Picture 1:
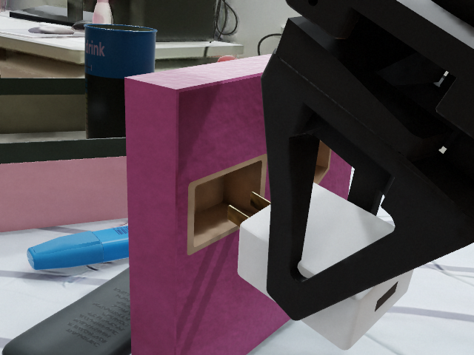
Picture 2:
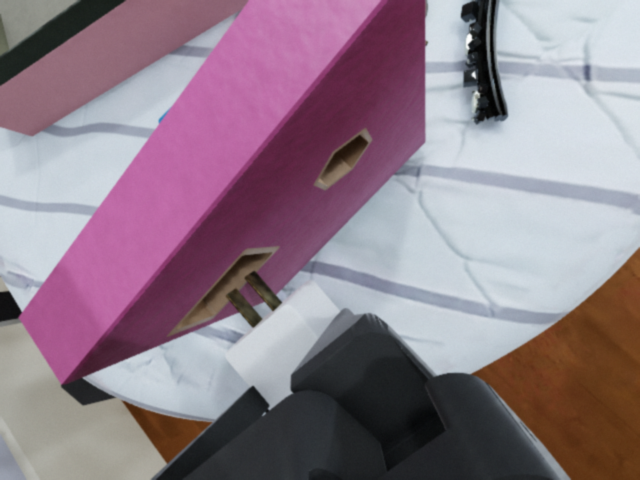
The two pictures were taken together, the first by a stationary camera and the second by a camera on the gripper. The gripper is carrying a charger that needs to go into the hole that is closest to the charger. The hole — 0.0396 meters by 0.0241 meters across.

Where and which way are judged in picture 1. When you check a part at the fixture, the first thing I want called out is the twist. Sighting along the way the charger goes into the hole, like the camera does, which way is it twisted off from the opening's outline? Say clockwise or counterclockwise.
counterclockwise
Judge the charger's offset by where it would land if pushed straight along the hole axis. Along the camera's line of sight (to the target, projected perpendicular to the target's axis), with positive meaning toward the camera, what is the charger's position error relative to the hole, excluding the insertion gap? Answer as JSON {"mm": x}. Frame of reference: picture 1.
{"mm": -5.2}
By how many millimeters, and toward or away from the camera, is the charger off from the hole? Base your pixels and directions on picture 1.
5.2 mm away from the camera.
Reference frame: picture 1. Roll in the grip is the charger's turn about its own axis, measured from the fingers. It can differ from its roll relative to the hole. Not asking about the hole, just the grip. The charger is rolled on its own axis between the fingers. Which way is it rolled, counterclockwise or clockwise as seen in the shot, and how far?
Counterclockwise, 16°
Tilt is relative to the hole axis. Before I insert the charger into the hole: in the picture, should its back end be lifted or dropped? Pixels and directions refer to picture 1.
Lifted
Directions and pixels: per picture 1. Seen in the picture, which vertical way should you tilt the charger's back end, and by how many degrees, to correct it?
Up, 10°
